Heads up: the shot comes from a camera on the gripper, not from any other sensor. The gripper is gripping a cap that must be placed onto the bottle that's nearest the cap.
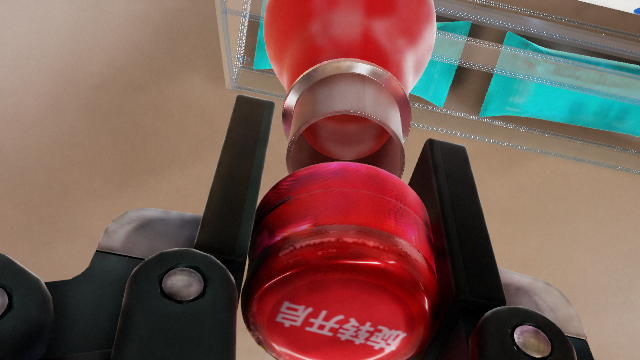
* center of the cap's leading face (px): (340, 229)
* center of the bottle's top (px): (345, 163)
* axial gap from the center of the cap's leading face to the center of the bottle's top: 24.7 mm

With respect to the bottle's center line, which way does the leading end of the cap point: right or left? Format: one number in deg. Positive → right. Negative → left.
-1

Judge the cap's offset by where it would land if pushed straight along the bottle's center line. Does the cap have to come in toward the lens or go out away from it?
out

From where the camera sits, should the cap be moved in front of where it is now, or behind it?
behind

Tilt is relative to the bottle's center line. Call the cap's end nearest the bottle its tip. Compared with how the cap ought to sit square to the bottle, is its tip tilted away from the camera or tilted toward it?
Toward it

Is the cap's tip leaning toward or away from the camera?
It's leaning toward the camera.
